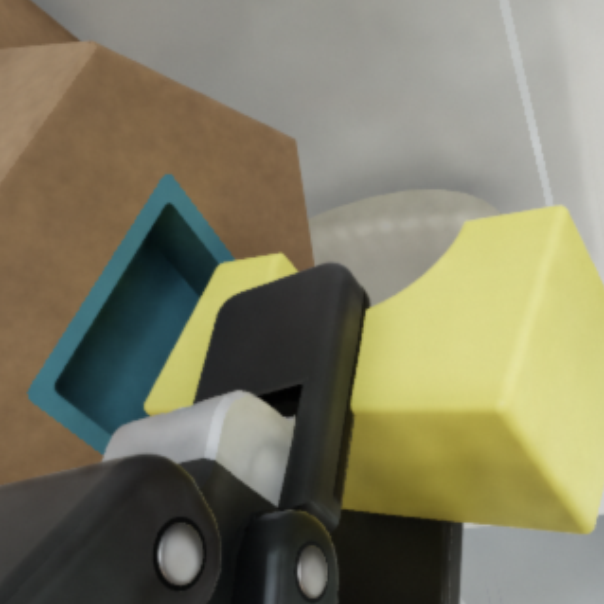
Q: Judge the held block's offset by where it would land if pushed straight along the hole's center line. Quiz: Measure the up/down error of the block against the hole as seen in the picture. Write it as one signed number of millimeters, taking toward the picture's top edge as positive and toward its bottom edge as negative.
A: -2.9 mm

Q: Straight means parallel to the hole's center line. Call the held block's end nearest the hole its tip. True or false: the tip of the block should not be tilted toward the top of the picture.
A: False

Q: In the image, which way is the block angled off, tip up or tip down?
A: Tip down

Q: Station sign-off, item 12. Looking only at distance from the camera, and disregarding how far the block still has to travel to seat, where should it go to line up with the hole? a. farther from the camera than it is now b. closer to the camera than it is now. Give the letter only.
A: b

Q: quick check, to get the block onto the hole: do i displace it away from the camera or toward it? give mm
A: toward the camera, 8.8 mm

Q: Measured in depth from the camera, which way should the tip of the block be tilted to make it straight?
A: Toward the camera

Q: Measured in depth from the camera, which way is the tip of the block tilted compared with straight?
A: Away from the camera

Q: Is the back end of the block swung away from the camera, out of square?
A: No

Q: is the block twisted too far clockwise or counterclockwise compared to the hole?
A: clockwise

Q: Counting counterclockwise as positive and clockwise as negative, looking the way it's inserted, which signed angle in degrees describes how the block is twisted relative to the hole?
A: -3°

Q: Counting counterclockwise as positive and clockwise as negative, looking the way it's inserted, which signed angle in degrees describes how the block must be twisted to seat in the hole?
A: 3°
